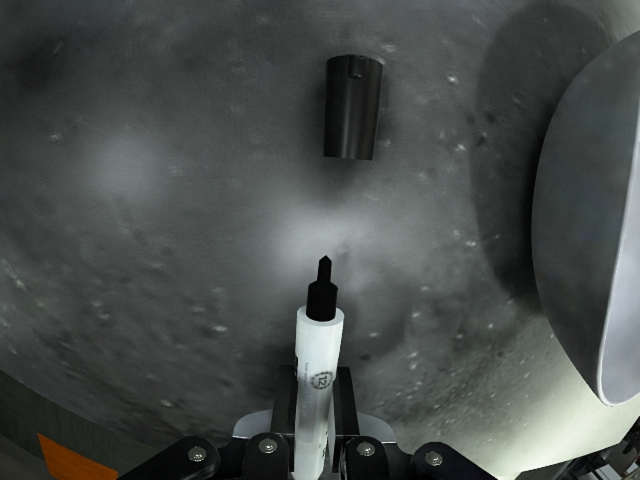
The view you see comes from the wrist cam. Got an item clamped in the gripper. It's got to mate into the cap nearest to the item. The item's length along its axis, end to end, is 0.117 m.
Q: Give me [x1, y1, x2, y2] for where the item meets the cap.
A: [190, 70, 480, 360]
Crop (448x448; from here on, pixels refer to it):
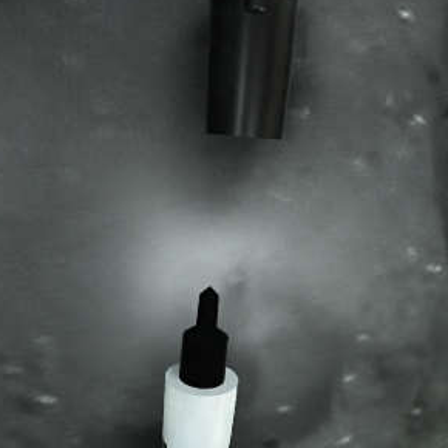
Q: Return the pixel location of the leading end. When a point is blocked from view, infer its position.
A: (210, 285)
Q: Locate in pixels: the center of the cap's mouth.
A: (243, 136)
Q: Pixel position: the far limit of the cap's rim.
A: (243, 136)
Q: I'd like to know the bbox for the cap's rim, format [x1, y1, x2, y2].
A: [218, 134, 268, 138]
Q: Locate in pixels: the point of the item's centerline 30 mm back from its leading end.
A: (198, 411)
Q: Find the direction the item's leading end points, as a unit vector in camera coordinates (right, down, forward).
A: [0.08, -0.96, -0.27]
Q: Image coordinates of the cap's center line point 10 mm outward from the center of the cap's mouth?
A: (239, 184)
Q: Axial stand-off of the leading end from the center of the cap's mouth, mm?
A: 29.9 mm
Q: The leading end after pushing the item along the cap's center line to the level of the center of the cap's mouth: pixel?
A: (222, 134)
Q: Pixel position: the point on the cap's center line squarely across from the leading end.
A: (231, 275)
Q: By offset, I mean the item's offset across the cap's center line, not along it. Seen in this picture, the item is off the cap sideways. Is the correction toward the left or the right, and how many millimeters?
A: Toward the right, 4.3 mm
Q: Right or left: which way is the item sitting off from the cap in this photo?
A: left
